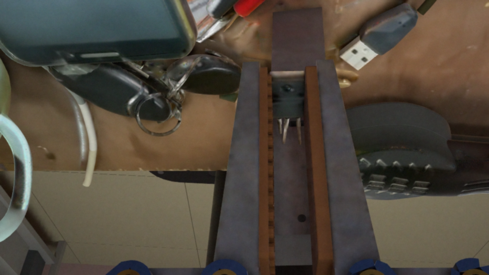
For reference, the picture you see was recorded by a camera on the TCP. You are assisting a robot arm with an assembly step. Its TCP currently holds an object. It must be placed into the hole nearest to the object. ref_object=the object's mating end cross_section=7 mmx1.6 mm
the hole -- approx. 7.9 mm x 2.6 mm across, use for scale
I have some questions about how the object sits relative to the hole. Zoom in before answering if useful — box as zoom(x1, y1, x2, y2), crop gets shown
zoom(220, 70, 370, 220)
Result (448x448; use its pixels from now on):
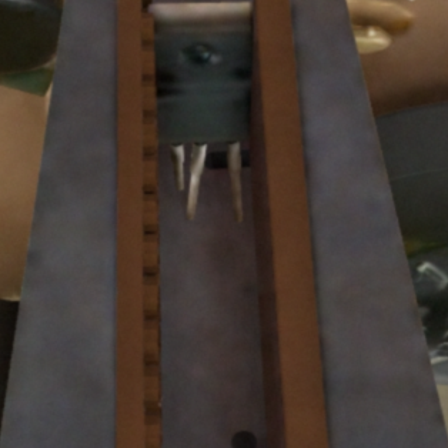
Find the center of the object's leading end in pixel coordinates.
(214, 219)
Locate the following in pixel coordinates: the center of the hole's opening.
(238, 159)
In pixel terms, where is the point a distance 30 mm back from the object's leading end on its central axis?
(191, 31)
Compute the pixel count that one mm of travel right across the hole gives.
9.0
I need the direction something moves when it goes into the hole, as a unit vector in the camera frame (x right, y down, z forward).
[0.18, 0.60, 0.78]
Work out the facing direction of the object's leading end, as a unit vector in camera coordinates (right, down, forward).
[0.15, 0.58, 0.80]
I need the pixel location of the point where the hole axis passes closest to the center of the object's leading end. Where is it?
(237, 148)
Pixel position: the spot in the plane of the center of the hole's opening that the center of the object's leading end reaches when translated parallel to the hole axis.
(216, 229)
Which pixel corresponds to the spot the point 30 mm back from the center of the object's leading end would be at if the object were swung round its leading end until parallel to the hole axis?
(181, 24)
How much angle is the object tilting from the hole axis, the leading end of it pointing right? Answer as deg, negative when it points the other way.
-1
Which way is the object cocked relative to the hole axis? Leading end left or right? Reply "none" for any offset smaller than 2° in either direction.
none
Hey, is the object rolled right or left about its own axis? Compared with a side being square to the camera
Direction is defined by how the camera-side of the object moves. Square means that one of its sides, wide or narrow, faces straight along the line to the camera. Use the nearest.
Left
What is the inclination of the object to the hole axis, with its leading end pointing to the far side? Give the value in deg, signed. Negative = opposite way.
2
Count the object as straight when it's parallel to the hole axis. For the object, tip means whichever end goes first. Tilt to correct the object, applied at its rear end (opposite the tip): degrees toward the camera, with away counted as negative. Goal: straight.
-2°
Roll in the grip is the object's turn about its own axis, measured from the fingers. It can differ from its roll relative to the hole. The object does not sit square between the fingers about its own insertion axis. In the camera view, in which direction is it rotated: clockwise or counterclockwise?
Clockwise
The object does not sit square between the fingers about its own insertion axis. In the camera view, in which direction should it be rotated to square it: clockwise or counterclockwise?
Counterclockwise
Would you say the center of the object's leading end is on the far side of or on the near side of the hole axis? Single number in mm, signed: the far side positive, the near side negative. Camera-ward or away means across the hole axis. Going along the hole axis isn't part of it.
-9.2
